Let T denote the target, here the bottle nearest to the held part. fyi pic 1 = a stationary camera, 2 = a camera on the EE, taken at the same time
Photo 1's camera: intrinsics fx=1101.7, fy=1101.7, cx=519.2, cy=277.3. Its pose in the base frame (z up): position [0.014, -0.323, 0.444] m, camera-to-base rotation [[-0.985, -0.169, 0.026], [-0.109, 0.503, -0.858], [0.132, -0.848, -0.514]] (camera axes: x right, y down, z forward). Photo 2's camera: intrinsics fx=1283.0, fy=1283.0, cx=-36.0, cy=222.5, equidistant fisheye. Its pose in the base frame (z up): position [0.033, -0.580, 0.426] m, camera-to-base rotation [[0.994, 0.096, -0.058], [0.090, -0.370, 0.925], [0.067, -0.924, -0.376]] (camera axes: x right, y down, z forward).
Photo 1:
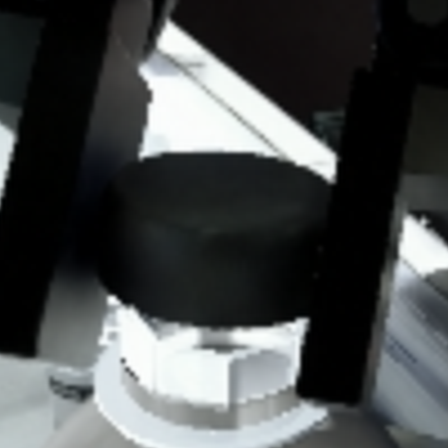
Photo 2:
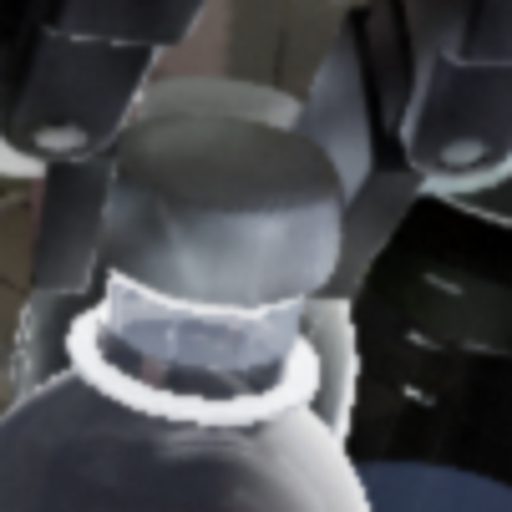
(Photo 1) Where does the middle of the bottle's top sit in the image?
(222, 302)

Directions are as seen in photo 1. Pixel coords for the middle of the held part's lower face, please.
(223, 273)

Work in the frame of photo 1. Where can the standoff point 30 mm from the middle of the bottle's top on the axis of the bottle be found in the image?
(220, 79)

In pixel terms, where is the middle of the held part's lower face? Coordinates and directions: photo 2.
(212, 244)

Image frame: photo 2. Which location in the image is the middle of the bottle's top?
(207, 272)

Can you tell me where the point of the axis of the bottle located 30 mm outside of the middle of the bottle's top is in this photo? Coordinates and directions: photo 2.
(241, 31)

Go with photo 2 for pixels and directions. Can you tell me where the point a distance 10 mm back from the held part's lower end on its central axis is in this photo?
(222, 168)

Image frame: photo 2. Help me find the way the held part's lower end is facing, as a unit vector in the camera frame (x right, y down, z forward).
[-0.04, 0.88, 0.46]

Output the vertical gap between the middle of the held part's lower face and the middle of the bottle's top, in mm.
4.0

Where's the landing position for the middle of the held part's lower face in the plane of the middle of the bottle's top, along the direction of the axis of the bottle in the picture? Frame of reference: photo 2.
(207, 274)

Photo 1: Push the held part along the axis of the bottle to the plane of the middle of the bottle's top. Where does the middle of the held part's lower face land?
(224, 299)

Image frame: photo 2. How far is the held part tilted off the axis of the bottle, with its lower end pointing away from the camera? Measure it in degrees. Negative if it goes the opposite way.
6

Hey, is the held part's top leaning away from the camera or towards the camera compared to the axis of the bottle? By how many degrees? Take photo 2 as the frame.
6° towards

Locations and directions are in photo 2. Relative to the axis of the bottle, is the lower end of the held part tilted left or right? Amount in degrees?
0°
